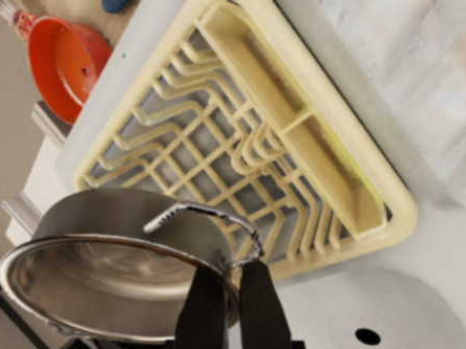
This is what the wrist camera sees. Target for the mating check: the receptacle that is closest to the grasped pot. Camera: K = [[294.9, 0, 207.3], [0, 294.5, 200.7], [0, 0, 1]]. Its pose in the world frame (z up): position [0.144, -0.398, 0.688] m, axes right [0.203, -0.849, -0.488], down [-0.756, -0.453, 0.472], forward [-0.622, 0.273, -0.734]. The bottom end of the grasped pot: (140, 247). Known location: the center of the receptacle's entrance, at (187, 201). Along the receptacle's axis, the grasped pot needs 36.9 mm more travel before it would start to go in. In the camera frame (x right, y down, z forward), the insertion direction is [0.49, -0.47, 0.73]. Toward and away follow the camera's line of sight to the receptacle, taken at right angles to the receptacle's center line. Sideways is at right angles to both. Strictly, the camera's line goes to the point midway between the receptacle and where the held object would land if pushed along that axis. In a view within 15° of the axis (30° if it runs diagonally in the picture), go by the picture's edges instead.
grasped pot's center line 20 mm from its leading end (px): (131, 283)
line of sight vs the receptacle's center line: 46 deg
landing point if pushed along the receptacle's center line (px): (181, 210)

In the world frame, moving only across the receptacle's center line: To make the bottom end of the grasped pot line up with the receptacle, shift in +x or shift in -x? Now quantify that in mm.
8.3 mm +x

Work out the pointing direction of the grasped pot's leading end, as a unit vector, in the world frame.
[0.14, 0.47, -0.87]

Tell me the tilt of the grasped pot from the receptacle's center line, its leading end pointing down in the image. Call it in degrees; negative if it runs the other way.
-29

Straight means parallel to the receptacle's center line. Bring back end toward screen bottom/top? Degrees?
Toward screen top, 29°

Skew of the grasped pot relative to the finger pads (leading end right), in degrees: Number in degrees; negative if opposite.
0

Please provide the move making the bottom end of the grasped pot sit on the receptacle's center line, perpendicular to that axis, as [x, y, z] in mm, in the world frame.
[8.3, -2.4, 0.0]

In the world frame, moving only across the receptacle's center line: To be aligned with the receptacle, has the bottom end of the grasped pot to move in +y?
no

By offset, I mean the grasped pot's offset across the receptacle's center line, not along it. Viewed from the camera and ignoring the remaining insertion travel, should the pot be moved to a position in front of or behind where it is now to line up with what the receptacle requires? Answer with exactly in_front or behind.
in_front

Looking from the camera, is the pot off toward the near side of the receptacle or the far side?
Far side

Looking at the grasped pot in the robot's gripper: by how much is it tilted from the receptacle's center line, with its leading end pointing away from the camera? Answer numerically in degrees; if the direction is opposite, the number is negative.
6
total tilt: 29 deg
